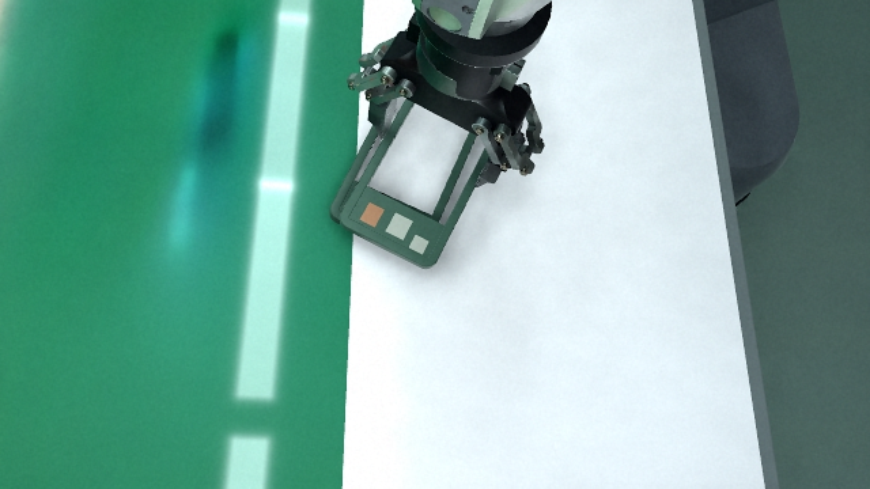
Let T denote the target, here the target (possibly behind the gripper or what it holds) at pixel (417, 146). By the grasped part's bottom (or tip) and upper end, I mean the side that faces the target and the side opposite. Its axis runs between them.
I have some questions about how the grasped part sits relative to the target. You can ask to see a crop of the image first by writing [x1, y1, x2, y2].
[140, 10, 560, 430]
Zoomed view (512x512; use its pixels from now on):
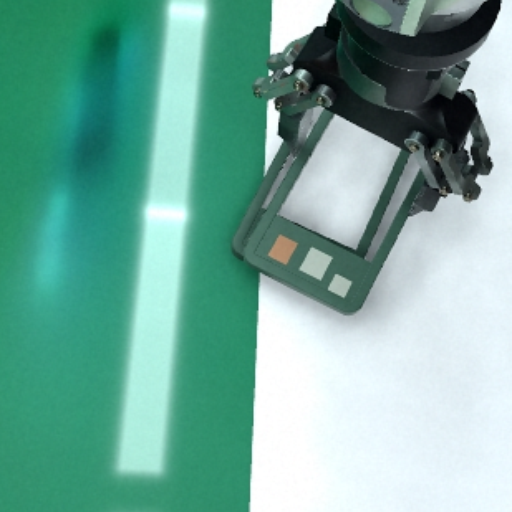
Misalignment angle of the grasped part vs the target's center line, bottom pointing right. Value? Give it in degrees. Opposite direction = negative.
2
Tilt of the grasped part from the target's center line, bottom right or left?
Right
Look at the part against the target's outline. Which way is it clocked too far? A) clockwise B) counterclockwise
A
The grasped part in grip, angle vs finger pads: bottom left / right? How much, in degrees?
Can't tell exactly from this view: somewhere between 9° left and 25° right. I'd look again from closer, or from another side.
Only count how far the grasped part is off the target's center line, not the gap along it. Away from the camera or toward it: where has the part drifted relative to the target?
Toward it
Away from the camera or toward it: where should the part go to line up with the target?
Away from it
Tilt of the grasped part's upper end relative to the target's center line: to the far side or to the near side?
Near side
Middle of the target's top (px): (338, 167)
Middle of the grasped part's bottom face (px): (357, 177)
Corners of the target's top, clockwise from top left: (331, 46), (437, 95), (346, 302), (226, 248)
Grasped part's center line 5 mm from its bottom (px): (358, 174)
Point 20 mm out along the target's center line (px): (344, 151)
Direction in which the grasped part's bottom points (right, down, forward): [-0.13, 0.29, 0.95]
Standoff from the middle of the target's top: 11.8 mm
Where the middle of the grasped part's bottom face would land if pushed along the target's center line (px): (354, 186)
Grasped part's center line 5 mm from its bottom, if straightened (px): (359, 173)
